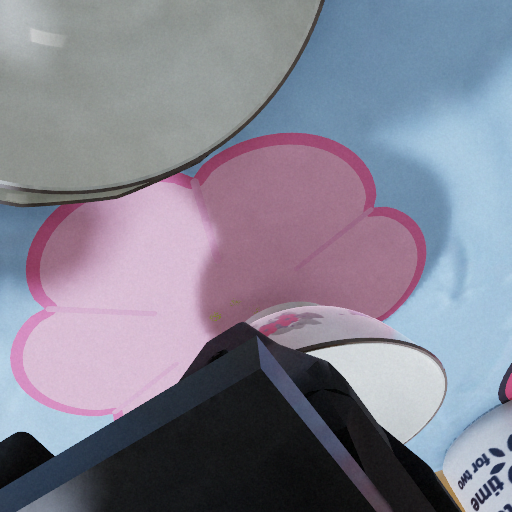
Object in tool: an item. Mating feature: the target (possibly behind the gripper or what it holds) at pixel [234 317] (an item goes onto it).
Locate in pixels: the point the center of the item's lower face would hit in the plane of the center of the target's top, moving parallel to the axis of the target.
[271, 310]

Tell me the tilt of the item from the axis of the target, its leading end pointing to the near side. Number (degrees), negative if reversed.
2.5

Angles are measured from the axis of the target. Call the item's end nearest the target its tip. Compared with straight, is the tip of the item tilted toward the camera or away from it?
The tip is tilted 2.5° toward the camera.

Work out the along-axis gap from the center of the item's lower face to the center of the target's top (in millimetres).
14.7

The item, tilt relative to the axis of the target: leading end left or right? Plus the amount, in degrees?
5.7° right

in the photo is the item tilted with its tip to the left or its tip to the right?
right

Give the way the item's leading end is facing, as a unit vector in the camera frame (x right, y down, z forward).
[-0.22, -0.69, 0.69]

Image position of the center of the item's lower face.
[284, 338]

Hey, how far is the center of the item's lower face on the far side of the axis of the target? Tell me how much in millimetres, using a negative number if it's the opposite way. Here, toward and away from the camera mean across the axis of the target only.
4.6

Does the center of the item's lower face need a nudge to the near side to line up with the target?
Yes

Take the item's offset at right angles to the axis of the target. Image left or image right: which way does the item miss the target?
Image right

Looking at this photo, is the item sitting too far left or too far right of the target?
It's sitting too far right.

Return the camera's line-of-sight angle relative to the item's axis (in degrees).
55.1

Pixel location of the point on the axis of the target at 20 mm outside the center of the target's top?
[250, 357]
